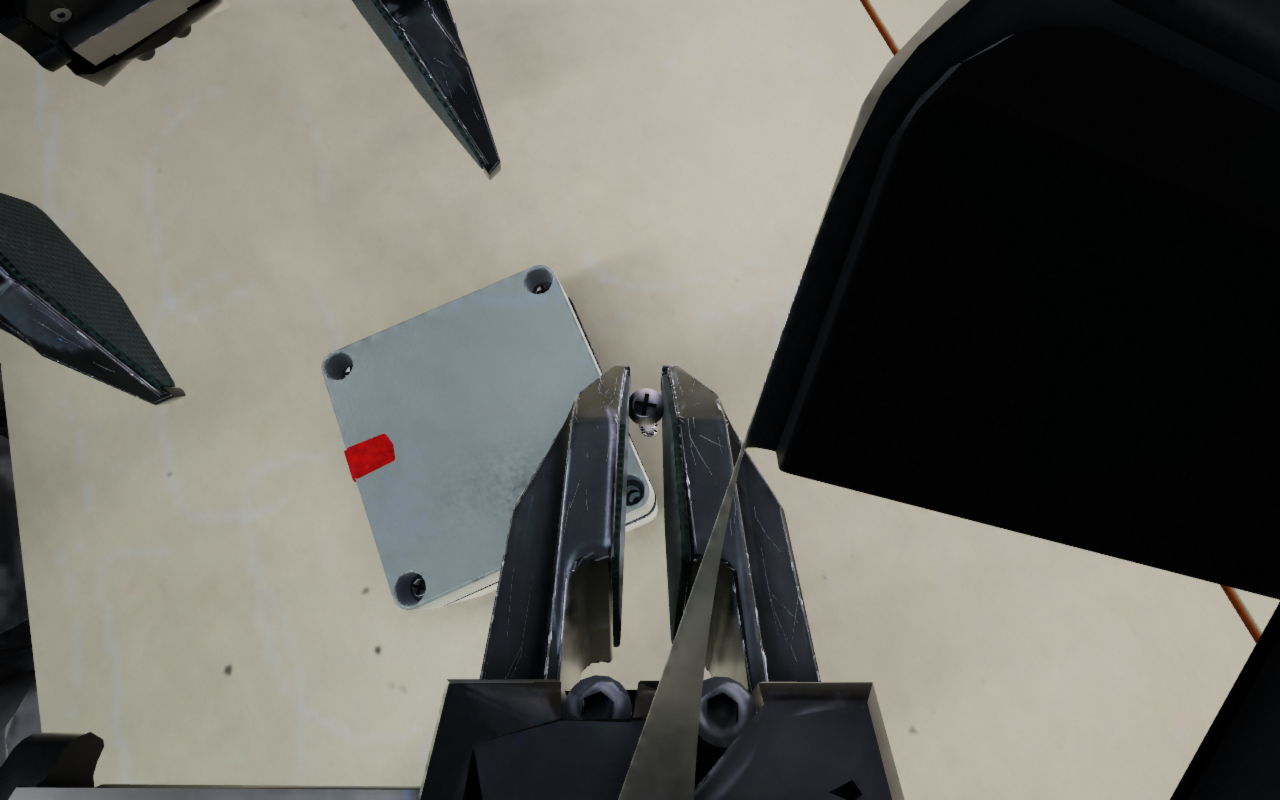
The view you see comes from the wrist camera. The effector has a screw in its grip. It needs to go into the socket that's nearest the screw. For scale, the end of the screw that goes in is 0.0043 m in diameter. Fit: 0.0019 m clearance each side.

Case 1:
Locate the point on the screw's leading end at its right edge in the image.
(659, 428)
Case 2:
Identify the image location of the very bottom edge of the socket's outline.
(629, 505)
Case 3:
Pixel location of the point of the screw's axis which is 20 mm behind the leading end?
(646, 409)
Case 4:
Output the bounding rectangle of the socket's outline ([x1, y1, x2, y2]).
[614, 474, 644, 505]
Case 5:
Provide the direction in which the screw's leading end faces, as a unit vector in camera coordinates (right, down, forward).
[0.05, 0.24, 0.97]
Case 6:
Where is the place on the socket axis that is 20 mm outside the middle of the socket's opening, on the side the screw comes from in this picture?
(622, 481)
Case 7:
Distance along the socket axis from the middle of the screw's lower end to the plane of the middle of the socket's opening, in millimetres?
Hard to tell when looking along the axis: about 25 to 43 mm. A side view would help.
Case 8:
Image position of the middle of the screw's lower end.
(649, 428)
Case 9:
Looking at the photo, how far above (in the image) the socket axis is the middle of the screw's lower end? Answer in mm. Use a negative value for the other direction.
10.7
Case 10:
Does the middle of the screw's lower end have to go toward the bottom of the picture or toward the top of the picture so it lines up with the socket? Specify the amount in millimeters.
Down, 10.7 mm
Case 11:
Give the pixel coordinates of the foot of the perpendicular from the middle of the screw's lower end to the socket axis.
(619, 476)
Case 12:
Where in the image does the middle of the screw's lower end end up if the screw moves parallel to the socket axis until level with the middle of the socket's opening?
(654, 450)
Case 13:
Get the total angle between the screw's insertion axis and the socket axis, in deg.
1.0 degrees
